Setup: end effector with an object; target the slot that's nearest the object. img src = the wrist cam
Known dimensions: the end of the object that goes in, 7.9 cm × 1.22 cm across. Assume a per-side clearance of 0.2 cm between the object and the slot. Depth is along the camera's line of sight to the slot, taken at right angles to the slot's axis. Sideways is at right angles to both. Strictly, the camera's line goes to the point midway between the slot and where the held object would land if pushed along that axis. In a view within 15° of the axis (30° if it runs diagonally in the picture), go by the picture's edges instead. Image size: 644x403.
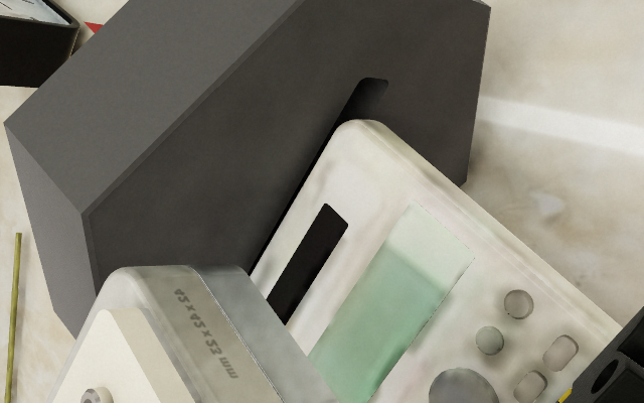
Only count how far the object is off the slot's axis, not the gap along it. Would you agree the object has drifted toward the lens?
Yes

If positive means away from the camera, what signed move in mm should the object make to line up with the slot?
+3.0 mm

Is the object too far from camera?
No

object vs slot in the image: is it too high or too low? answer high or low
low
